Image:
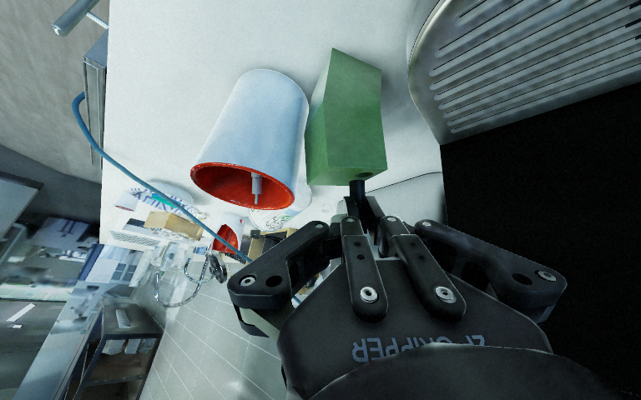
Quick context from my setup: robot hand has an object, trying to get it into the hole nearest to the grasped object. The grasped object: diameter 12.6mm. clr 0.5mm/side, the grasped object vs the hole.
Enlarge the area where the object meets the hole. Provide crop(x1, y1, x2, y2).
crop(300, 140, 400, 240)
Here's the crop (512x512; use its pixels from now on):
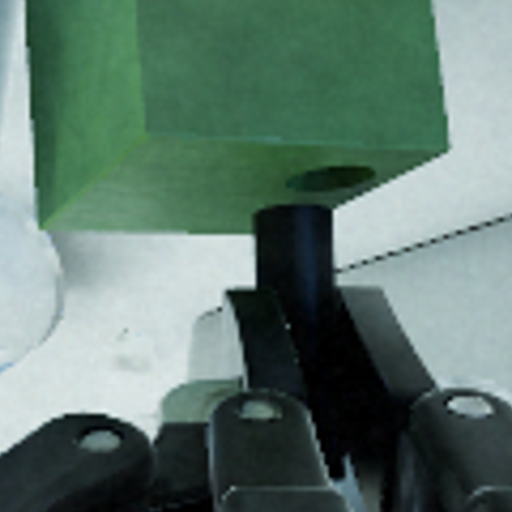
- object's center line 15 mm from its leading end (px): (296, 306)
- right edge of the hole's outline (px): (375, 173)
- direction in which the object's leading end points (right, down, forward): [-0.01, -0.99, 0.15]
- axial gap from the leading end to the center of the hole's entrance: 3.3 mm
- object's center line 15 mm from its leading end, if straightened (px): (301, 306)
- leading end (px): (292, 213)
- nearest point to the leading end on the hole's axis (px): (332, 199)
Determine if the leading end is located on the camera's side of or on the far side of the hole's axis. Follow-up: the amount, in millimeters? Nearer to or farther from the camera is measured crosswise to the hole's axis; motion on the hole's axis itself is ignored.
Hard to tell from this view: probably between 3.0 mm to the far side and 14.0 mm to the far side. A closer look or another angle would help.
